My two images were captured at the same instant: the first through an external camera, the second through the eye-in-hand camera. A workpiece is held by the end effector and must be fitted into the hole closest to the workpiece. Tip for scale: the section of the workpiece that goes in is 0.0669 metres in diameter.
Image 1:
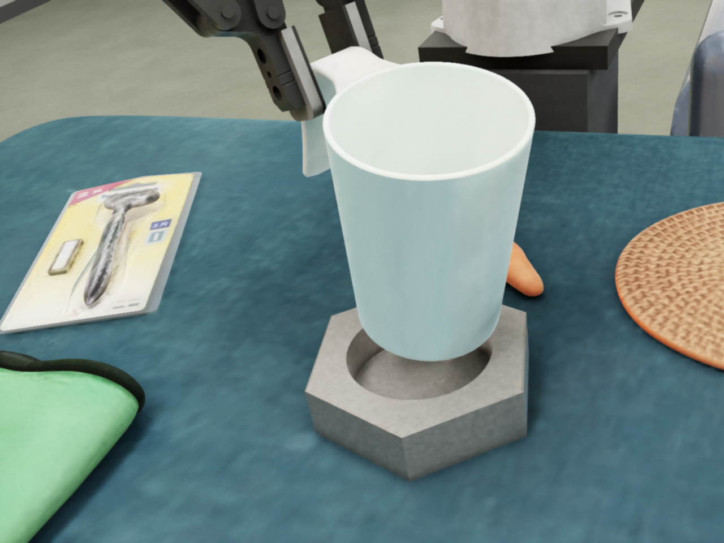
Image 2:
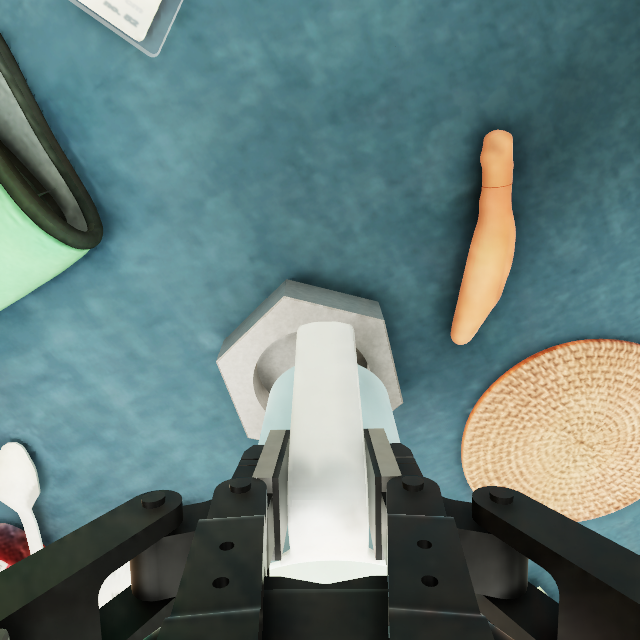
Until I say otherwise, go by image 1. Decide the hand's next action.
Swing the workpiece's rear end 5° left and 11° away from the camera, pivoting on its leading end. Shift the workpiece 7.3 mm left and 5.0 mm towards the camera. Then slide it straight in.
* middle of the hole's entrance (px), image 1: (418, 349)
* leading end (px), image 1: (428, 309)
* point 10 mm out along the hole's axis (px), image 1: (415, 332)
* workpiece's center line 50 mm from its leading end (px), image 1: (428, 226)
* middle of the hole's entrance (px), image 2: (311, 383)
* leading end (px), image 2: (328, 400)
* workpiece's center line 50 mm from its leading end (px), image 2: (329, 481)
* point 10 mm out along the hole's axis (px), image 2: (311, 392)
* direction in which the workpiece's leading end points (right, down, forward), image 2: [0.01, -0.60, 0.80]
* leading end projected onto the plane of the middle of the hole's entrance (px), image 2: (327, 382)
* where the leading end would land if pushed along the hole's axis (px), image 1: (433, 340)
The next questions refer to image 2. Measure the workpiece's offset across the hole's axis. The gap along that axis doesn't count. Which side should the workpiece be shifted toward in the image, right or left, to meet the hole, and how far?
Left, 8.9 mm
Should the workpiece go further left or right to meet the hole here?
left
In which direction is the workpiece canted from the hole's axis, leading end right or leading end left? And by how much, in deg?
right, 1°
